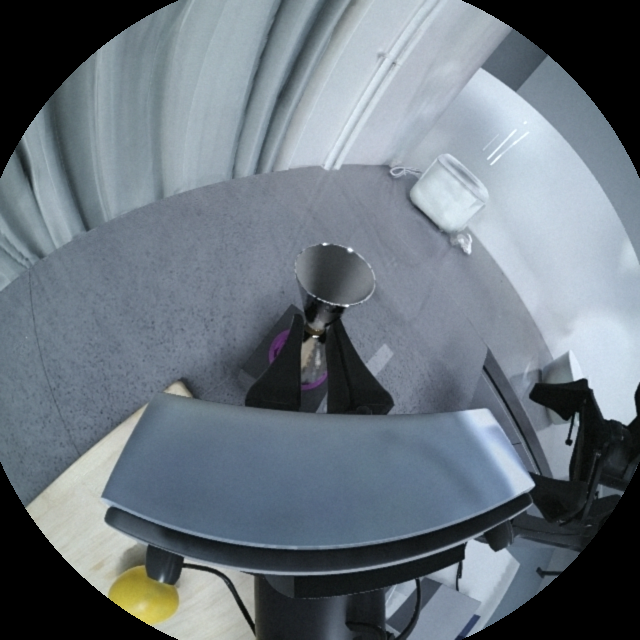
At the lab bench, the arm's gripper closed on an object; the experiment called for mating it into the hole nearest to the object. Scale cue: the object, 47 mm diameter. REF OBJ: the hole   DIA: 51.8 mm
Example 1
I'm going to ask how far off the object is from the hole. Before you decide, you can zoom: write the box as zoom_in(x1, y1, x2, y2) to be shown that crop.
zoom_in(180, 170, 430, 420)
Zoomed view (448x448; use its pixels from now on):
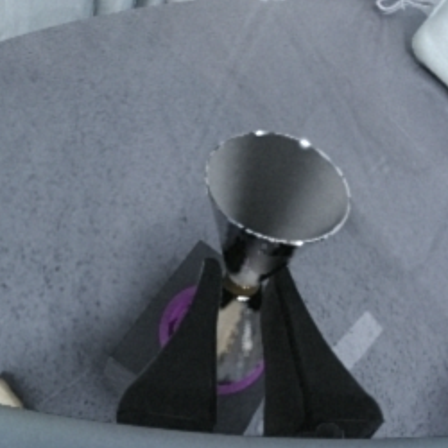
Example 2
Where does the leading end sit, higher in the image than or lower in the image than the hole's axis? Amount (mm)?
5.4 mm lower
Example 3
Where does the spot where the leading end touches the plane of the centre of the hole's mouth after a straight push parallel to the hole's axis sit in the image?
(212, 346)
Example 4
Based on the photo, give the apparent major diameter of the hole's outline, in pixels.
98
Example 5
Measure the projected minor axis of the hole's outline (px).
88
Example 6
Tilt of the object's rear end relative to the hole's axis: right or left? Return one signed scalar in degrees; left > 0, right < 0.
+11
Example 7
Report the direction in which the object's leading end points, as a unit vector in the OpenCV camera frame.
[-0.20, 0.52, 0.83]
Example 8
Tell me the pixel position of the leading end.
(220, 338)
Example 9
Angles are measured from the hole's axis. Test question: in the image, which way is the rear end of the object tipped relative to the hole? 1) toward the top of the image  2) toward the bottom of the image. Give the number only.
1
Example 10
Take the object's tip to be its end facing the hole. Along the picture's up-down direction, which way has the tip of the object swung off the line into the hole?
Downward
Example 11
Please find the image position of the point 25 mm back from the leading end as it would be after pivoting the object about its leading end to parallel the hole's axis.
(238, 322)
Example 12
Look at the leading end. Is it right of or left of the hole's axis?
Left
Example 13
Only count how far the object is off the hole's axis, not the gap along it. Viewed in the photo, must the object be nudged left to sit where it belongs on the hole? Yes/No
No
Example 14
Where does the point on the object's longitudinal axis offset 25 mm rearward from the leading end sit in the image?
(228, 317)
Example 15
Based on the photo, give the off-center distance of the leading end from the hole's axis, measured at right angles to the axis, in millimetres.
5.8
